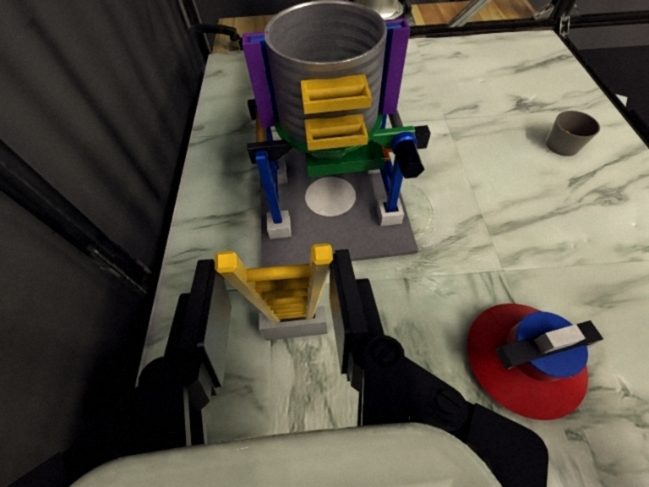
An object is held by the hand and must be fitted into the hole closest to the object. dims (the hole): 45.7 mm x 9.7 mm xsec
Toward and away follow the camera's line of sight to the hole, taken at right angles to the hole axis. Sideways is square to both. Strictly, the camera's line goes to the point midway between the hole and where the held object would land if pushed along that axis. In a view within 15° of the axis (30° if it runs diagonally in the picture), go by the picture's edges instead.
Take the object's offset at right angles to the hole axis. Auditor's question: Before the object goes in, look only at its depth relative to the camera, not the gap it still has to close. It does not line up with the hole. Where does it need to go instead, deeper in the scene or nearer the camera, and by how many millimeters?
Deeper in the scene, 2.3 mm

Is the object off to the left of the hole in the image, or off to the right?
It's off to the left.

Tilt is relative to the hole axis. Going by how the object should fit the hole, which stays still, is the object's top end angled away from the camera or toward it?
The top end is angled 16 degrees toward the camera.

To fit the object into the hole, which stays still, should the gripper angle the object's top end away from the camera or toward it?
Angle the top end 16 degrees away from the camera.

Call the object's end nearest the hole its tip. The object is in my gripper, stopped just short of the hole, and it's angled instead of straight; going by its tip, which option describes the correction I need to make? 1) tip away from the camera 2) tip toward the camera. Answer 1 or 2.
2
